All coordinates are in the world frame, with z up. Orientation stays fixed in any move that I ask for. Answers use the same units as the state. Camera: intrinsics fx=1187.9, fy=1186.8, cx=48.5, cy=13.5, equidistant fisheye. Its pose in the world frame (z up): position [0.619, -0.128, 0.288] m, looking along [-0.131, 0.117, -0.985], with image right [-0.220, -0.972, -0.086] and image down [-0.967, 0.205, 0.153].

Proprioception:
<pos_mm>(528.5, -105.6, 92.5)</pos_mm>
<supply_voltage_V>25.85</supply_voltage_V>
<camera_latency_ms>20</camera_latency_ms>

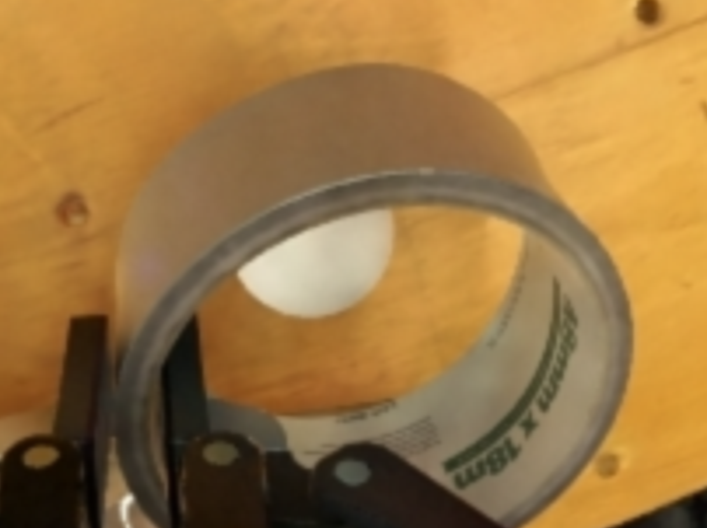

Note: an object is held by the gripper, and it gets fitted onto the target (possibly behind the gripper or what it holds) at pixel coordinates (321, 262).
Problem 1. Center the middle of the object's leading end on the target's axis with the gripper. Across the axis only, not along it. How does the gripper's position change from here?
(-6.0, 2.2, 0.0)
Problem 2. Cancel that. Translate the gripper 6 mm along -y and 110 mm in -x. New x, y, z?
(418.5, -111.6, 92.5)
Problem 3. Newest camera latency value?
20 ms
